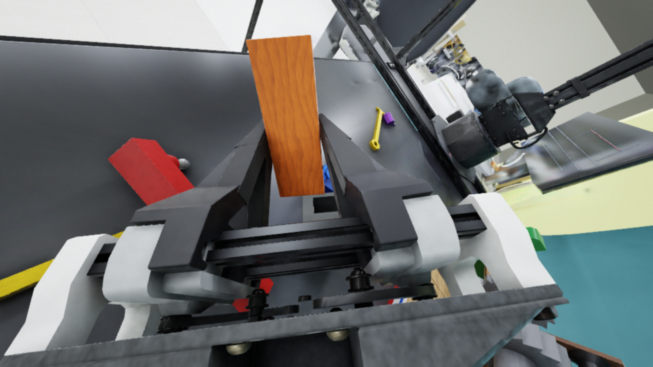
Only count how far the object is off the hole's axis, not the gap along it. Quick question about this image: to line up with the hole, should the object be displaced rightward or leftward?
It should be displaced rightward.
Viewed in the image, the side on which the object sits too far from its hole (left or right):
Left
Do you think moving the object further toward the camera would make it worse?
Yes
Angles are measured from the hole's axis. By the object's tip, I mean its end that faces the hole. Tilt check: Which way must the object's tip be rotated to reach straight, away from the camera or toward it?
The tip must be rotated 21° away from the camera.
